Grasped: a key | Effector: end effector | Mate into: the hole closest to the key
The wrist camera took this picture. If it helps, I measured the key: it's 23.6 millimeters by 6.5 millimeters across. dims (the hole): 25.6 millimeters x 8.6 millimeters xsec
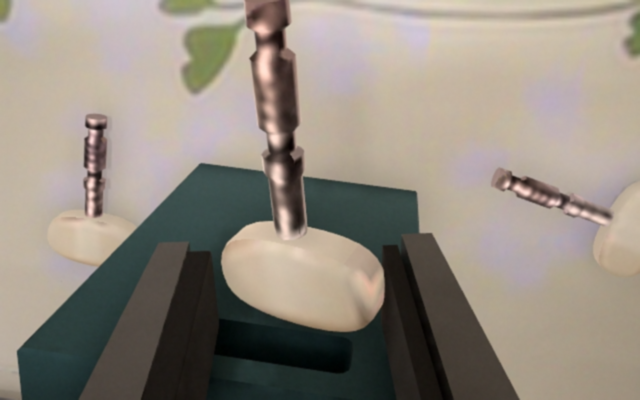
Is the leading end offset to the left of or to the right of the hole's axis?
right
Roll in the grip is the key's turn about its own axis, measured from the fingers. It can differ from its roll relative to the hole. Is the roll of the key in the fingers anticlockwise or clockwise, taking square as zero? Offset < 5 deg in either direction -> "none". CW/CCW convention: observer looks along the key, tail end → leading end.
clockwise
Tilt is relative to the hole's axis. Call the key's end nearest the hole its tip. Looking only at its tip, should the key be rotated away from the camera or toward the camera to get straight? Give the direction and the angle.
Toward the camera, 7°
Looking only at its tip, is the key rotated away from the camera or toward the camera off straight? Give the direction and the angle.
Away from the camera, 7°
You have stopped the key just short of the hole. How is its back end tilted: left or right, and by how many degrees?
Left, 10°
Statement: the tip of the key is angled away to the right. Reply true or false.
true
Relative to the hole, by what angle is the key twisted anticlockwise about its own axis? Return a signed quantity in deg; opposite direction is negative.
-20
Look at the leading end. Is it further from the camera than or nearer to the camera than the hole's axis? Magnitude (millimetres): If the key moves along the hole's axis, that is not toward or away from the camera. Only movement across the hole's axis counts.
3 mm further
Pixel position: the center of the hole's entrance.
(261, 342)
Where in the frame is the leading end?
(306, 314)
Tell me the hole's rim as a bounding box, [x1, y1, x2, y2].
[161, 312, 354, 375]
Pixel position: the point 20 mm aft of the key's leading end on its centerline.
(292, 191)
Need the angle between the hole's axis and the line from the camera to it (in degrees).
55
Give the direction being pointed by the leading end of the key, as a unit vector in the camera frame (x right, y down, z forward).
[0.08, 0.87, 0.48]
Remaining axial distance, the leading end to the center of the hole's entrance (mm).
3 mm
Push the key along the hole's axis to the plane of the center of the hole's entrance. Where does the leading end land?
(304, 333)
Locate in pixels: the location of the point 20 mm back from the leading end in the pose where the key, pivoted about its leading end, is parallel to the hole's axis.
(319, 184)
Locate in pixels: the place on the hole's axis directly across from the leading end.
(262, 323)
